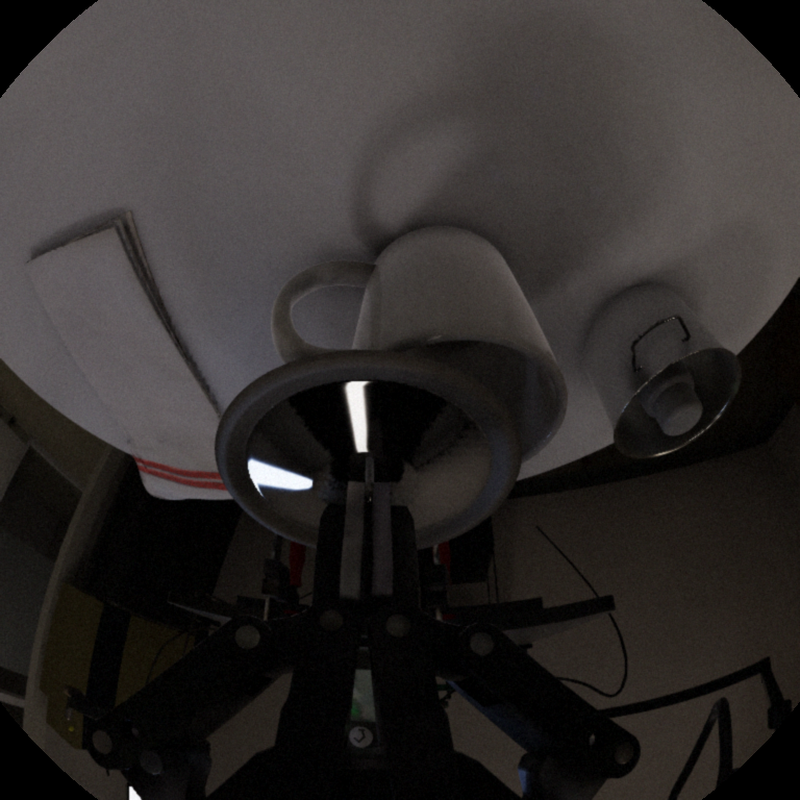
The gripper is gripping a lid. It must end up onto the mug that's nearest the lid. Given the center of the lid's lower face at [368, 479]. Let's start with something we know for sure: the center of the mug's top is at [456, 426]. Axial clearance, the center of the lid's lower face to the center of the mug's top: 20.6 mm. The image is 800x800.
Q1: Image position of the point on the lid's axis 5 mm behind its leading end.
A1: [367, 492]
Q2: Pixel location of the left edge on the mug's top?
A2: [341, 426]
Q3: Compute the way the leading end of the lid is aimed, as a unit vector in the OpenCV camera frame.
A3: [-0.05, -0.62, 0.78]
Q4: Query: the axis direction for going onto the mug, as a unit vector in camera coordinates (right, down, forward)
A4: [0.03, -0.72, 0.69]
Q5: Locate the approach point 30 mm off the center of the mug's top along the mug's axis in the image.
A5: [463, 502]
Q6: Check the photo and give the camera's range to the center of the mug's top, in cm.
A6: 12.3 cm
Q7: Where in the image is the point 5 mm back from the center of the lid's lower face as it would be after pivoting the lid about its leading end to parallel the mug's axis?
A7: [366, 493]
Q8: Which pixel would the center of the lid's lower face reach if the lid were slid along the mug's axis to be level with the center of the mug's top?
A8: [372, 430]
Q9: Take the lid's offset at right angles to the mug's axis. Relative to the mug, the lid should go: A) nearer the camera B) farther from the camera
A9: A
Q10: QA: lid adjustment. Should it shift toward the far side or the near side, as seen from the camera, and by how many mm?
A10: Near side, 2.3 mm
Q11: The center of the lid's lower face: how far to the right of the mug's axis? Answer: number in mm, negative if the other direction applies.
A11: -29.9
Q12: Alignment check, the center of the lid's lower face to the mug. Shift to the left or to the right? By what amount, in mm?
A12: right, 29.9 mm
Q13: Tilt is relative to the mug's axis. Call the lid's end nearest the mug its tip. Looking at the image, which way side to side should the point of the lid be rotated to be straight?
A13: Right
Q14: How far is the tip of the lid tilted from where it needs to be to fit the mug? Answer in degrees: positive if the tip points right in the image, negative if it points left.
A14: -5°
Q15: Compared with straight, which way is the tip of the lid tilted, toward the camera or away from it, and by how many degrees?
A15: Away from the camera, 7°
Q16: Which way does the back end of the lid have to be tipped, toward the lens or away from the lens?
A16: Away from the lens
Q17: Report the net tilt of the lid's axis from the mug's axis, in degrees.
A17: 9°
